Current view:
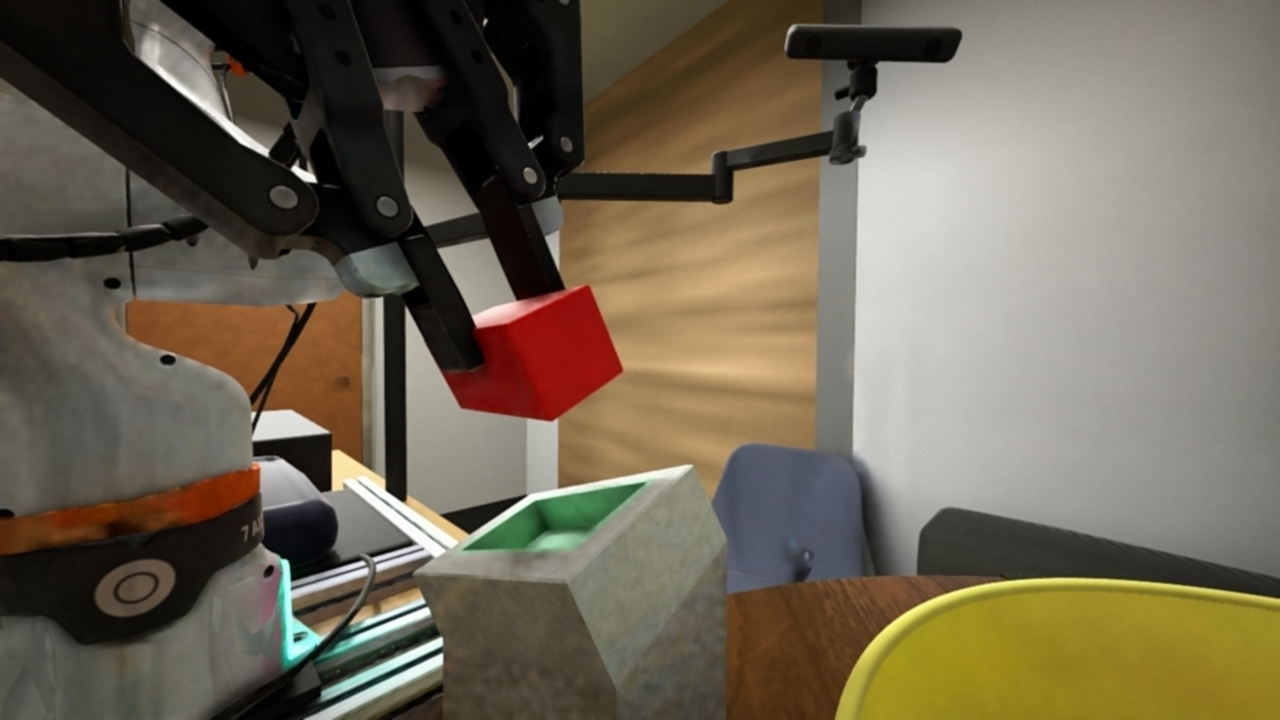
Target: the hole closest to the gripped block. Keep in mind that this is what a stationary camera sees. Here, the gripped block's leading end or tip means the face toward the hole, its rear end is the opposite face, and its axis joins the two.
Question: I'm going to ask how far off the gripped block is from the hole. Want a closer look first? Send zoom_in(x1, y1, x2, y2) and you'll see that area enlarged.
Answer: zoom_in(360, 290, 790, 720)
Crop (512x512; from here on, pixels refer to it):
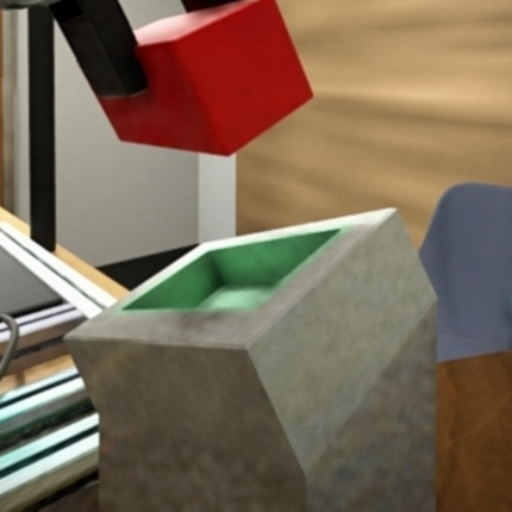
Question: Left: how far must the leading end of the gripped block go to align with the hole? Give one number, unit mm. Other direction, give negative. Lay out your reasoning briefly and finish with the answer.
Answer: Leading end at (210, 122), hole at (224, 271)
Gap along the axis ≈ 36.7 mm
Pushed straight in, it lands at (265, 242)
Its miss has a component of 49.1 px right
Scale that way ≈ 3.89 px/mm
Offset = 49.1 / 3.89 = 12.6 mm
So: 12.6
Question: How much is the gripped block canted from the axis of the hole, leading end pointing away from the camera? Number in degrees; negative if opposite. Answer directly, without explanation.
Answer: 17
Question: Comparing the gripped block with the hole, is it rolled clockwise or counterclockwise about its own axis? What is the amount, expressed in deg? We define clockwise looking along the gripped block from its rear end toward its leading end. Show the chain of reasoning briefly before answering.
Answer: Across its leading end, its midline runs from (165, 150) to (249, 97)
Matched to the hole, that would run from (170, 150) to (244, 97)
So it's rolled about 9° clockwise
So: Clockwise, 9°
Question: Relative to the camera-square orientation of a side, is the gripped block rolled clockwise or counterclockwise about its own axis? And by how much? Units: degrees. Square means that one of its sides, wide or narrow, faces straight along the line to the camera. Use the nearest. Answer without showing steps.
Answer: Counterclockwise, 27°
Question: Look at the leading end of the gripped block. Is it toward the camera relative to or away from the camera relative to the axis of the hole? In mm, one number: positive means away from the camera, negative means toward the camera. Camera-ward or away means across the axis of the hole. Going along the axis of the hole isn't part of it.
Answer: 7.3
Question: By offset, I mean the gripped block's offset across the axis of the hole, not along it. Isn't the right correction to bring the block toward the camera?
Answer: Yes
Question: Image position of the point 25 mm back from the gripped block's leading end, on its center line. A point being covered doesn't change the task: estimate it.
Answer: (171, 39)
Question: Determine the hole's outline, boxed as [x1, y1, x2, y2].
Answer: [119, 227, 343, 310]
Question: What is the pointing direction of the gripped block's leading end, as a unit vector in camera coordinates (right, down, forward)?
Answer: [0.34, 0.89, 0.30]
